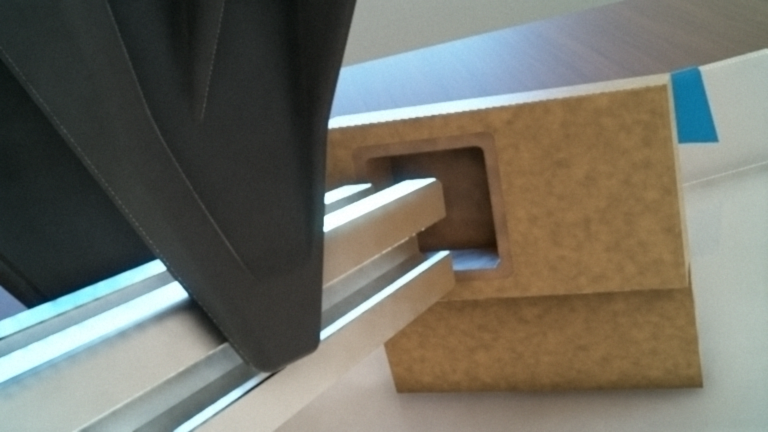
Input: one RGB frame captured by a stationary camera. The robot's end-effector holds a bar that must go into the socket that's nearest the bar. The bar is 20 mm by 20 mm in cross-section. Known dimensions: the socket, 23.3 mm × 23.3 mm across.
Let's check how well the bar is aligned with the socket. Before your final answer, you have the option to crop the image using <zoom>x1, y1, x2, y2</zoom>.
<zoom>160, 42, 550, 432</zoom>
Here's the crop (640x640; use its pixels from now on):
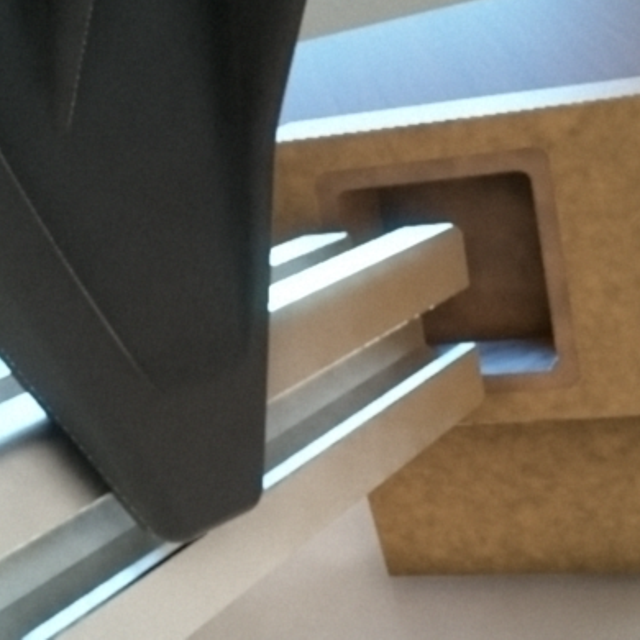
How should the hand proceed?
Swing the bar's back end 6° to the right and 2° toward the bottom of the picture, pivoting on its leading end. Move the bar 3.6 mm to the right and 2.4 mm toward the top of the picture. Then push it straight in.
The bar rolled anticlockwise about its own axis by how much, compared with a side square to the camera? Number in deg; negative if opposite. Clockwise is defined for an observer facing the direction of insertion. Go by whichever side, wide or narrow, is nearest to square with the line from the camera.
-23
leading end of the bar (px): (389, 320)
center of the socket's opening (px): (446, 279)
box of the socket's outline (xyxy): [335, 168, 559, 382]
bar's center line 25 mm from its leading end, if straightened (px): (308, 392)
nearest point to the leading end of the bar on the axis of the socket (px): (420, 302)
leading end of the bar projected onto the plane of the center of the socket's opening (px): (416, 296)
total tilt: 6°
